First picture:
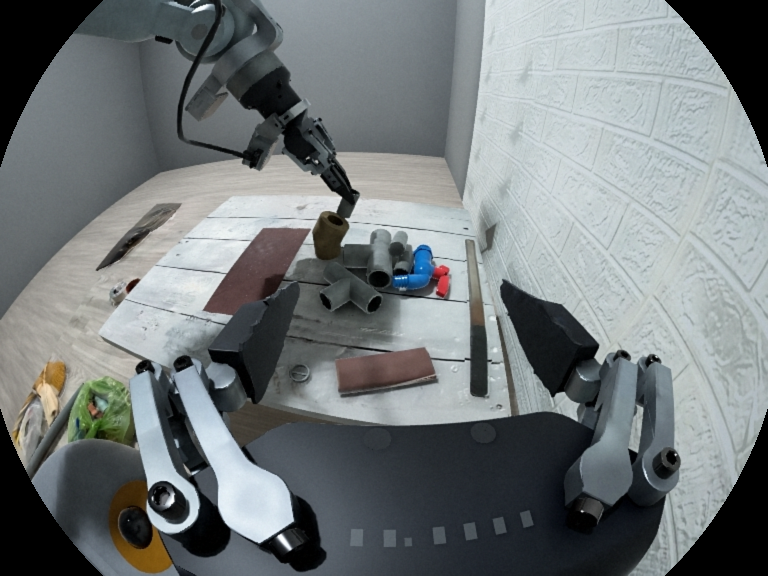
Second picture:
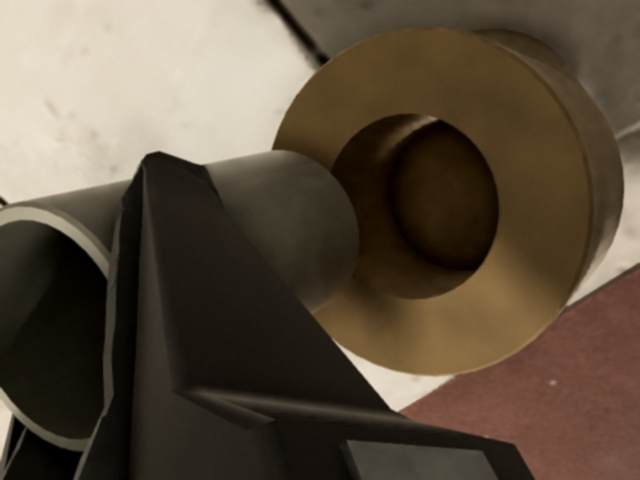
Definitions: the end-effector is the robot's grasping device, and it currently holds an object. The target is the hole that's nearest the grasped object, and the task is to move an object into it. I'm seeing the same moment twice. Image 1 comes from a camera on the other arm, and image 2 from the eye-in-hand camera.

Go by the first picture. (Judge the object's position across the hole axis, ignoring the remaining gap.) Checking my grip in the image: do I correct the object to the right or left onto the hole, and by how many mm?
Left, 5.8 mm
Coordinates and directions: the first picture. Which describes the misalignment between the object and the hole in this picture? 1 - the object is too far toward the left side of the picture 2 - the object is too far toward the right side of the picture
2
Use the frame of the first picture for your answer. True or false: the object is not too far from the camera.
False
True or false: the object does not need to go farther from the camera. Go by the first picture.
True
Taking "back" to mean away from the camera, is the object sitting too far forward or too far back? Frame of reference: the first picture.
too far back
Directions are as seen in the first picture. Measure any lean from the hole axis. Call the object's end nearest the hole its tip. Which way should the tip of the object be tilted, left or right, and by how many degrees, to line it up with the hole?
Left, 5 degrees
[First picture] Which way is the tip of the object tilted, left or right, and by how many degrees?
Right, 5 degrees
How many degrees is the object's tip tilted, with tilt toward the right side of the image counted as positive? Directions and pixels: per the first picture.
5°
